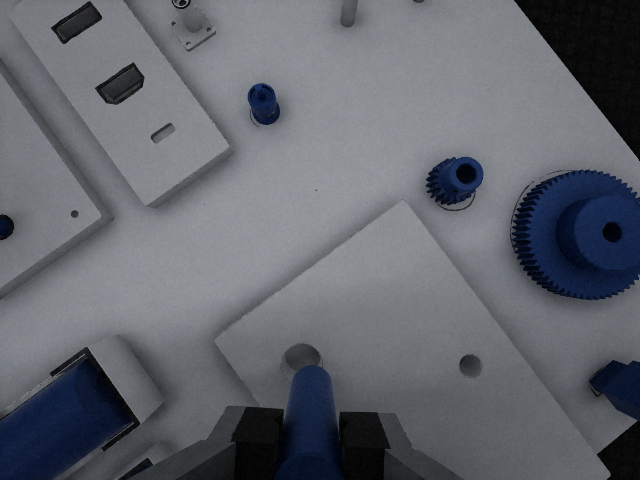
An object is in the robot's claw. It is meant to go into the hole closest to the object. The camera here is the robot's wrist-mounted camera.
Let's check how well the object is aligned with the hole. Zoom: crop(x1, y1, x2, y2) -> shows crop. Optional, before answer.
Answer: crop(240, 290, 430, 480)
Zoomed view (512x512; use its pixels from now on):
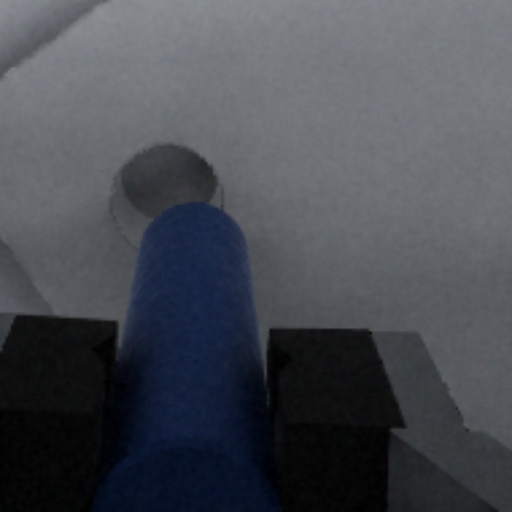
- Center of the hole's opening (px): [166, 201]
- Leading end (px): [193, 257]
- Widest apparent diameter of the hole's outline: 113 px
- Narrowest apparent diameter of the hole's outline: 110 px
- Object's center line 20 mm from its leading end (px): [191, 336]
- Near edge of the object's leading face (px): [196, 201]
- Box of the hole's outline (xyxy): [111, 145, 221, 258]
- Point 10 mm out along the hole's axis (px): [164, 226]
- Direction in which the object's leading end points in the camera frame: [-0.01, 0.05, 1.00]
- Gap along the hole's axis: 16.3 mm
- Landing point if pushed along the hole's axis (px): [194, 212]
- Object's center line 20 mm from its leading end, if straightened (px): [192, 336]
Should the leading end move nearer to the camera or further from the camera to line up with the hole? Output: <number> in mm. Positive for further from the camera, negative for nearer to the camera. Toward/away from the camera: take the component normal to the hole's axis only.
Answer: -1.4
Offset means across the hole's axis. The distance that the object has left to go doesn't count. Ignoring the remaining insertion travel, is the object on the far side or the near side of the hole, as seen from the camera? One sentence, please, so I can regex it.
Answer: It is on the far side.
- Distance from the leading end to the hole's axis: 4.6 mm
